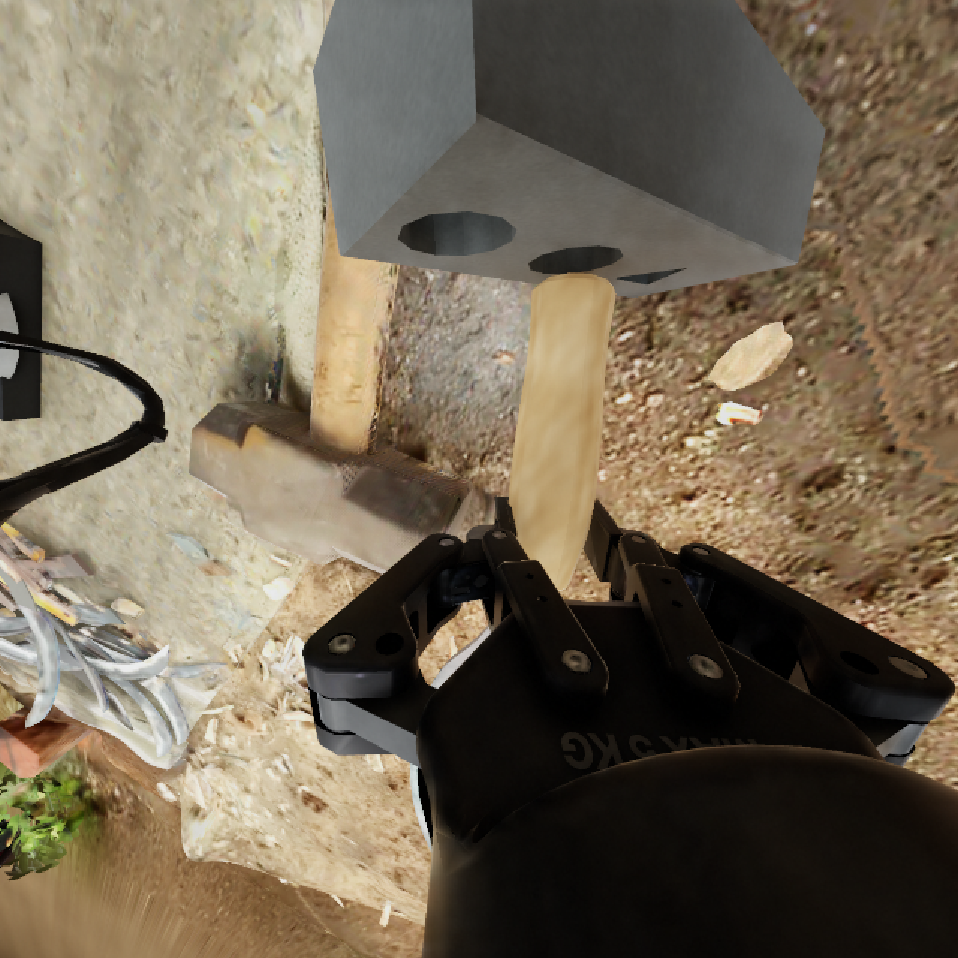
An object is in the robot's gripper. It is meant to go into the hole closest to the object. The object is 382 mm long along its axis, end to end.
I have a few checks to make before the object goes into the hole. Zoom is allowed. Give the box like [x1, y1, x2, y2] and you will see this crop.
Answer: [400, 240, 820, 660]
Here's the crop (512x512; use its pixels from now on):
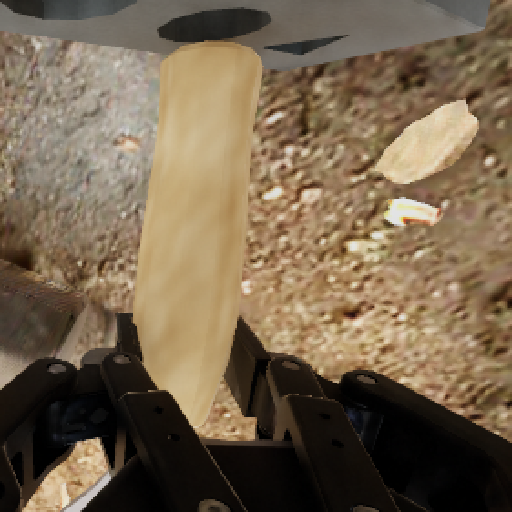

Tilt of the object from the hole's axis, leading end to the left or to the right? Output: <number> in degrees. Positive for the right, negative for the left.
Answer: 4.4

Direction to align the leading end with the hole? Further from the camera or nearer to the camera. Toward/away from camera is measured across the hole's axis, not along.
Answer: nearer

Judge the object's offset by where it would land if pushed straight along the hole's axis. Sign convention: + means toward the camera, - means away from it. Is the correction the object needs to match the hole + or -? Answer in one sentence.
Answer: The correction is +.

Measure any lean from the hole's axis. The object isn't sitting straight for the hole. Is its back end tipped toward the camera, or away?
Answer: Toward
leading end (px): (211, 58)
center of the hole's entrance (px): (212, 27)
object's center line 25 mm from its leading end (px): (202, 137)
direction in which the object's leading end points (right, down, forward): [0.07, -0.98, -0.18]
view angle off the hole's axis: 76.3°
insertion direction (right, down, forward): [-0.04, -0.95, -0.30]
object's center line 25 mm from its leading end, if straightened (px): (208, 138)
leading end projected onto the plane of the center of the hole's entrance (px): (212, 31)
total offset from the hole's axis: 5.0 mm
